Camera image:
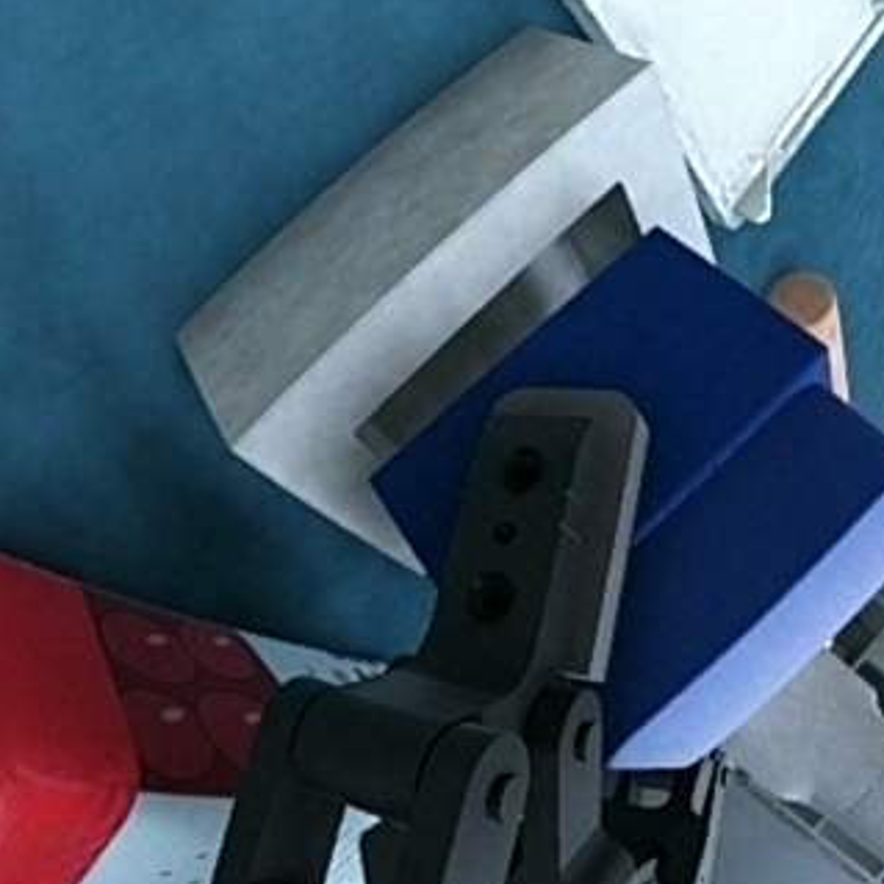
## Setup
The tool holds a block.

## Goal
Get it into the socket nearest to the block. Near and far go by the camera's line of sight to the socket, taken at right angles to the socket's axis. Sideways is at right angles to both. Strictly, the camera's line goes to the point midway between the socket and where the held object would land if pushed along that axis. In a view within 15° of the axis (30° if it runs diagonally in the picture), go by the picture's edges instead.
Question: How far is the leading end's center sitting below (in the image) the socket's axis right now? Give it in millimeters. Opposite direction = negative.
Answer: +2.9
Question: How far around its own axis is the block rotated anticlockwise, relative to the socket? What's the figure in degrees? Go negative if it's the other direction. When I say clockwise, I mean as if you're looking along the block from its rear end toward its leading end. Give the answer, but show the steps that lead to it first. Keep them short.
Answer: Across its leading end, its midline runs from (458, 541) to (697, 325)
Matched to the socket, that would run from (455, 540) to (698, 327)
So it's rolled about 2° anticlockwise
So: +2
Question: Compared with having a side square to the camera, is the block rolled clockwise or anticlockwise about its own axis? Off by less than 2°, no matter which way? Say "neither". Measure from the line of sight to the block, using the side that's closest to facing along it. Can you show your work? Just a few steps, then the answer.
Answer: Across its leading end, its midline runs from (458, 541) to (697, 325)
Square to the camera, that would run from (461, 543) to (696, 321)
So it's rolled about 3° clockwise
So: Clockwise
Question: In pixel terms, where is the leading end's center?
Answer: (579, 433)
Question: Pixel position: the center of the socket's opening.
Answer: (556, 395)
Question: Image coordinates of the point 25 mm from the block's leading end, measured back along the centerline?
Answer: (662, 518)
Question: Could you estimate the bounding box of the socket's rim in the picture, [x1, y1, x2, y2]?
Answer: [350, 177, 695, 560]
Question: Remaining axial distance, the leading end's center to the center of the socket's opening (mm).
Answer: 10.1 mm
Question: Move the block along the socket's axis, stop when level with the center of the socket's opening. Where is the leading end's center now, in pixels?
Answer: (547, 406)
